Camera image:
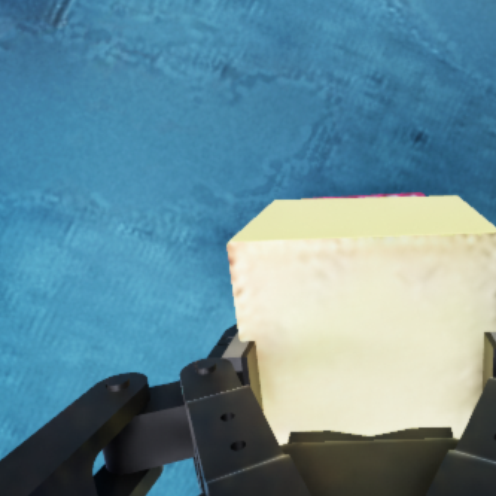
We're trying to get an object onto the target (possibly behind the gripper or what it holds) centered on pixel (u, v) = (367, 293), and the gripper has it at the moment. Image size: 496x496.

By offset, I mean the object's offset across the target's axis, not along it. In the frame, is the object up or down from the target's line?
It's up from the line in the frame.
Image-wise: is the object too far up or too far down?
Too far up
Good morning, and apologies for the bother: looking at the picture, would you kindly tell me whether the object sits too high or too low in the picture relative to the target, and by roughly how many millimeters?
Too high, by 4 mm
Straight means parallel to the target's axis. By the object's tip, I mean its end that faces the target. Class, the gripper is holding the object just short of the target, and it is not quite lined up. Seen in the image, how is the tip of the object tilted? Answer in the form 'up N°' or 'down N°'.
up 16.5°
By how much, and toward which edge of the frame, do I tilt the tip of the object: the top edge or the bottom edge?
16.5° toward the bottom edge
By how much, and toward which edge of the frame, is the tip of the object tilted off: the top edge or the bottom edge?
16.5° toward the top edge
